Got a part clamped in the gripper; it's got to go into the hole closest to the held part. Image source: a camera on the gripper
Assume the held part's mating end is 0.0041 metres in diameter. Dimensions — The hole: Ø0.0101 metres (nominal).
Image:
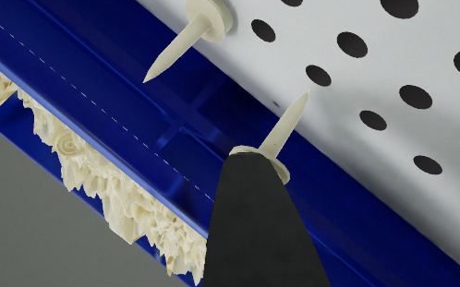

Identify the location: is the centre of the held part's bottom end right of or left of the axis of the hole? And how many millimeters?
0 mm
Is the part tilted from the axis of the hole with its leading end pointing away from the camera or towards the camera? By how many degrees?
2° away
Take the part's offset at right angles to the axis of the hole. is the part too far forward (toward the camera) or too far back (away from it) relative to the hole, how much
too far forward, 2 mm
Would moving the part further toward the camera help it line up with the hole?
No
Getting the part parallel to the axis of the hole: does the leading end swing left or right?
right
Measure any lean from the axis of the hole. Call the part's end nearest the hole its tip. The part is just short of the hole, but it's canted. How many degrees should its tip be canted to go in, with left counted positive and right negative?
-2°
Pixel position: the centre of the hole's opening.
[318, 75]
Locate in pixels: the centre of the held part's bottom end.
[310, 88]
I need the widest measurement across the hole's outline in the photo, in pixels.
30
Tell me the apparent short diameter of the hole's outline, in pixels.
16
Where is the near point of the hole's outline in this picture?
[323, 69]
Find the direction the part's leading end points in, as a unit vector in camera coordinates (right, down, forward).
[0.52, -0.71, 0.48]
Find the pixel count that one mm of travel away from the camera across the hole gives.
1.6
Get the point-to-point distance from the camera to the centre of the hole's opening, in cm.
15.9 cm
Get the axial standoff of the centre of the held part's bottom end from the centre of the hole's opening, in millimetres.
7
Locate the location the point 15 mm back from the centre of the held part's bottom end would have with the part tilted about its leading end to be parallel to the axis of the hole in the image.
[286, 121]
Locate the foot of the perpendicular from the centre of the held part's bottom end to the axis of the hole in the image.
[308, 89]
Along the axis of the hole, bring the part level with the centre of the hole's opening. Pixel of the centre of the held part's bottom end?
[320, 74]
